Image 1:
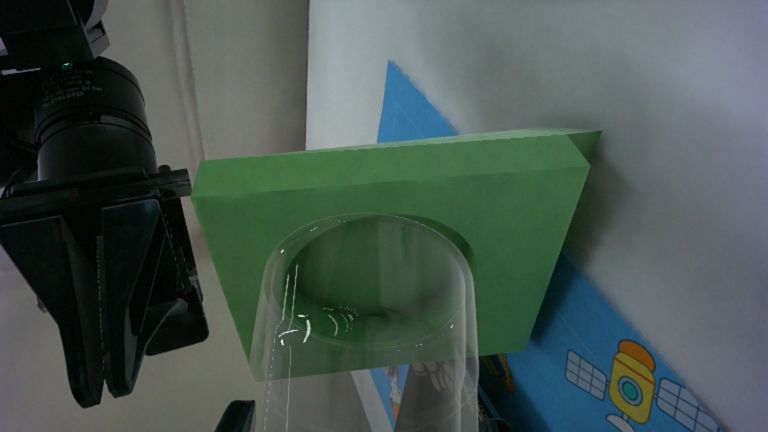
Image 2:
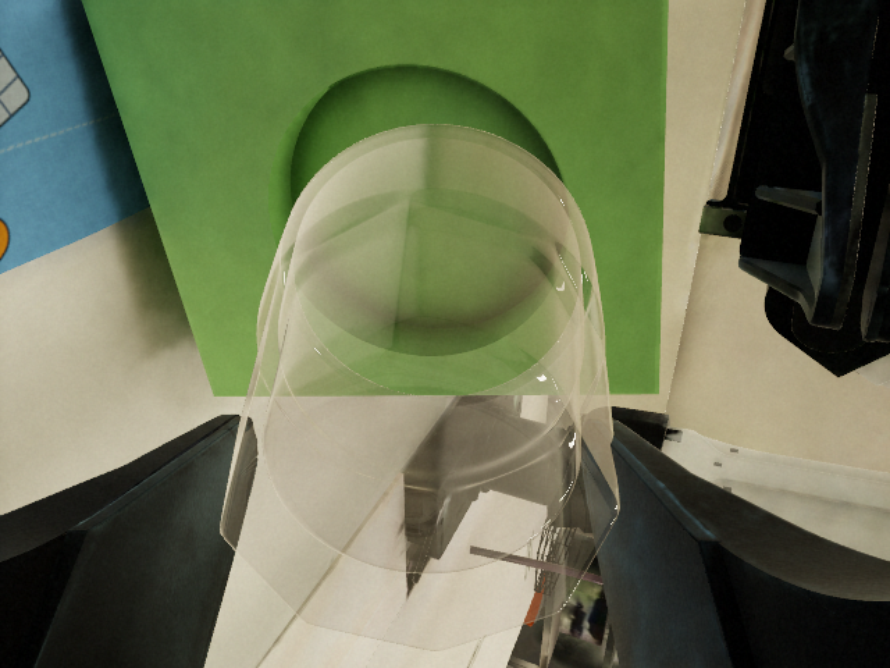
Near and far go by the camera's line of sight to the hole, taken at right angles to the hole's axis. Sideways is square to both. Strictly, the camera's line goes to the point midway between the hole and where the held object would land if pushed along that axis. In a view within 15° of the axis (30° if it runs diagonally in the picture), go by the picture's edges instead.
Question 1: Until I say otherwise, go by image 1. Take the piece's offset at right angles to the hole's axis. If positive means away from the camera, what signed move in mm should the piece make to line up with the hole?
+12.2 mm
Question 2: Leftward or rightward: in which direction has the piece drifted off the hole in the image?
Leftward
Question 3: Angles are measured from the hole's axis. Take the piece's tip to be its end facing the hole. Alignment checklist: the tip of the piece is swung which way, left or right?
right
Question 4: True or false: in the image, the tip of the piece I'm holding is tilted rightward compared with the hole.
True
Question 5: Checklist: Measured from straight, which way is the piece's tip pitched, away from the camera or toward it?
The tip is pitched 2° away from the camera.
